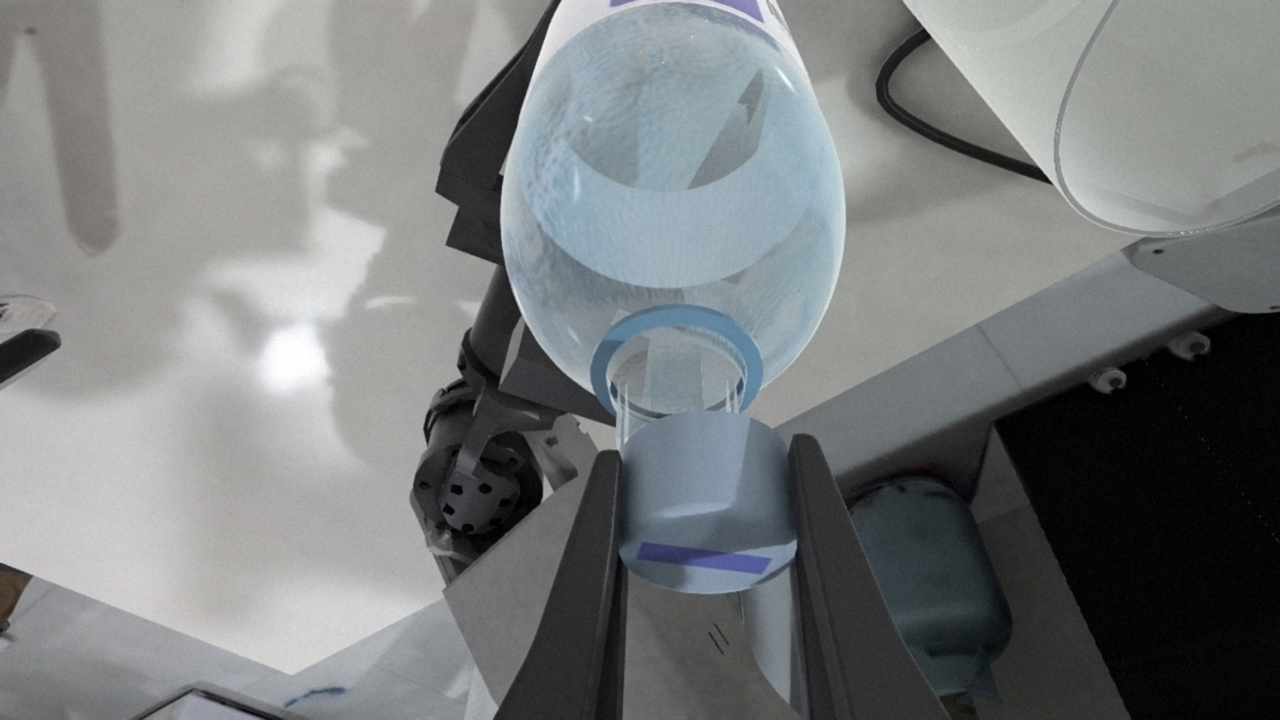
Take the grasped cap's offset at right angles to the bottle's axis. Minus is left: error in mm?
4.2 mm

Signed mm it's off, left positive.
-4.2 mm

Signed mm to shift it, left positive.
4.2 mm

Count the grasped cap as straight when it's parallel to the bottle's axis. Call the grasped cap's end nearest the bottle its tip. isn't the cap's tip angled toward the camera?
yes

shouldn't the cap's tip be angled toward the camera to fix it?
no

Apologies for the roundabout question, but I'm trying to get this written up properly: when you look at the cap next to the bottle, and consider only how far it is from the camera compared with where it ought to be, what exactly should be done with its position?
Move it closer to the camera

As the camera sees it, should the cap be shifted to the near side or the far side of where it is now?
the near side
